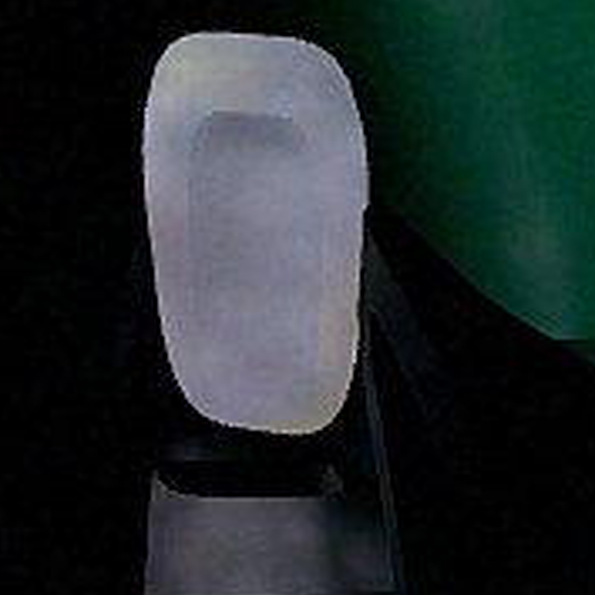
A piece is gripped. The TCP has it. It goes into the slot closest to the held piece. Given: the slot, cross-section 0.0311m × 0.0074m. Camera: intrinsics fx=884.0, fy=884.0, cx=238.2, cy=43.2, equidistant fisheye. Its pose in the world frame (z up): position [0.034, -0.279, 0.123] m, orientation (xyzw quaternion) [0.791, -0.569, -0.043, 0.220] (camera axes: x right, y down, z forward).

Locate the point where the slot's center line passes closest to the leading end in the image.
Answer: [263, 449]
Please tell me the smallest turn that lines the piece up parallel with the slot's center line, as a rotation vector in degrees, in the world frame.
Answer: [-1, 5, -16]
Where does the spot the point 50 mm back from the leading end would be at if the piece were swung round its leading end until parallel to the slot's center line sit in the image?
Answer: [350, 160]
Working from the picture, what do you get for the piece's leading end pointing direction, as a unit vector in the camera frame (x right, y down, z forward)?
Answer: [0.03, 0.87, 0.49]
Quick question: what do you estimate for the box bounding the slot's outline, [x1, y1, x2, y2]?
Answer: [154, 460, 341, 497]
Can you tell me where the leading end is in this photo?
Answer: [259, 422]
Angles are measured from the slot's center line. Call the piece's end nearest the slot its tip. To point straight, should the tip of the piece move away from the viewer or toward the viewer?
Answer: toward
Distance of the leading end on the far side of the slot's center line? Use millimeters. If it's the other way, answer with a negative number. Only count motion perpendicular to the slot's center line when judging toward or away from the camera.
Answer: 5.6
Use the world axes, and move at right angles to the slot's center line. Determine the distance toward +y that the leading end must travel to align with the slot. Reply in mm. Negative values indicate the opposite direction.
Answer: 0.5
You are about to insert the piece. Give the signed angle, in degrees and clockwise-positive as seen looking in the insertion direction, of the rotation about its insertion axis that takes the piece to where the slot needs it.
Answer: -22.0°
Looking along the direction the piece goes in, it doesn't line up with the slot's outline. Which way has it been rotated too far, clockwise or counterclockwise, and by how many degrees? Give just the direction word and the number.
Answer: clockwise 22.0
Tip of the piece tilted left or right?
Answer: Right
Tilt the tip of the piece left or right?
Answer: Left
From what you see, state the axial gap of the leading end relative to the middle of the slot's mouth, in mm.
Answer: 7.6 mm
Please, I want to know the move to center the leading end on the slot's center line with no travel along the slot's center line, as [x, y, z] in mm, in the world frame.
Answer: [-0.1, 0.5, 5.9]
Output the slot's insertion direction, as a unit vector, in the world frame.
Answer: [-0.99, -0.13, 0.00]
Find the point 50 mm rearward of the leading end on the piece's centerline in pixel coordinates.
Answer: [255, 181]
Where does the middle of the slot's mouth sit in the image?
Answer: [251, 479]
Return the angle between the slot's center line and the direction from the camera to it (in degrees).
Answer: 42.4°
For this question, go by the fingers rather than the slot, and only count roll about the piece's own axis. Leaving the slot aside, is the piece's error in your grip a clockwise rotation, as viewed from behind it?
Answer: Yes
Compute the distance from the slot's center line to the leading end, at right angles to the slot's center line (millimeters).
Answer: 6.0 mm
